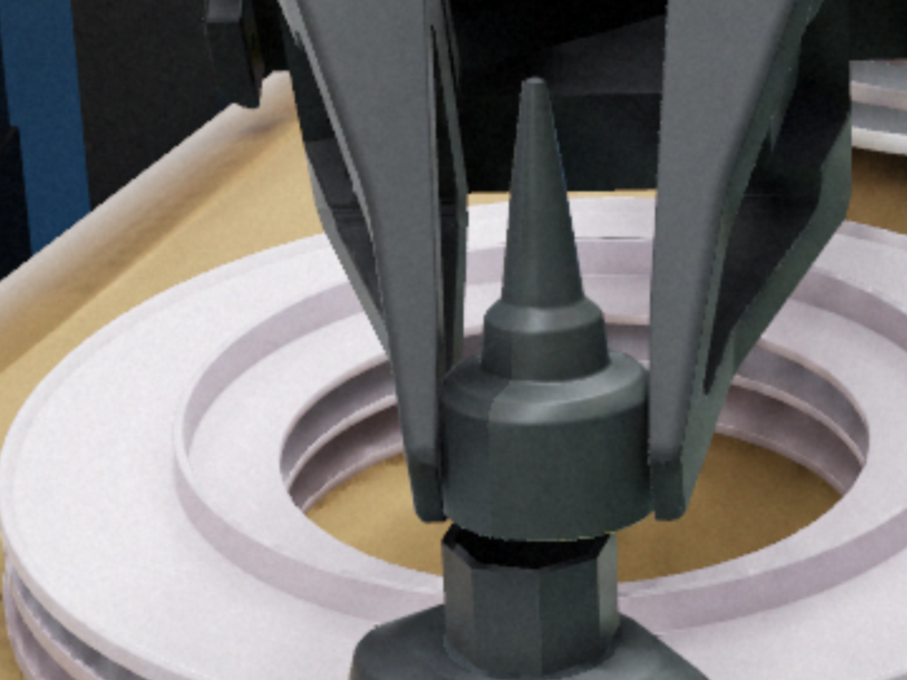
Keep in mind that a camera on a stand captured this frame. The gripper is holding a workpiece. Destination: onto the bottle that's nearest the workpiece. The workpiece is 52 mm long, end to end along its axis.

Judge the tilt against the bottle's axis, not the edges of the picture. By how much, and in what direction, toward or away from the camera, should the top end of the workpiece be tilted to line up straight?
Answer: 8° toward the camera
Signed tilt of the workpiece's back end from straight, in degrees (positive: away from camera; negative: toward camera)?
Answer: +8°
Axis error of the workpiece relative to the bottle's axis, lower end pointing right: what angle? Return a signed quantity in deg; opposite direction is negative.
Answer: 0
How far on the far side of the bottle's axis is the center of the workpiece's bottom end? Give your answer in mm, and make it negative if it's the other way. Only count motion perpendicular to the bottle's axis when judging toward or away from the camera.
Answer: -2.1
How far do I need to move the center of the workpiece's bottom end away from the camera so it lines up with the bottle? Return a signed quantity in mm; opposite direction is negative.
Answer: 2.1
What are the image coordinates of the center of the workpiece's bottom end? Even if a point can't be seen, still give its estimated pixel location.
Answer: [550, 503]
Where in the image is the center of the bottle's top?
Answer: [528, 533]
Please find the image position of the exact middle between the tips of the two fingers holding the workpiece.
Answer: [546, 491]
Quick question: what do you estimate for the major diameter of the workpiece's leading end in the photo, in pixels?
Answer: 218
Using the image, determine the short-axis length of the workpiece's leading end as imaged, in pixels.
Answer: 75
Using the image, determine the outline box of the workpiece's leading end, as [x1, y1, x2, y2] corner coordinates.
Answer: [441, 467, 659, 542]
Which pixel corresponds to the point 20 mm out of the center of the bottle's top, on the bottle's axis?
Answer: [521, 384]
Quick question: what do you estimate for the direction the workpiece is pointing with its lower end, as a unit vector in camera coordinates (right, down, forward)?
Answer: [0.03, 0.95, 0.30]
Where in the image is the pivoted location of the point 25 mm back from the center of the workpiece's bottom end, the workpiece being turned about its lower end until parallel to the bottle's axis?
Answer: [542, 314]
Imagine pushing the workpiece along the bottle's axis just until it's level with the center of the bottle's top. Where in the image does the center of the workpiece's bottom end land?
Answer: [552, 540]
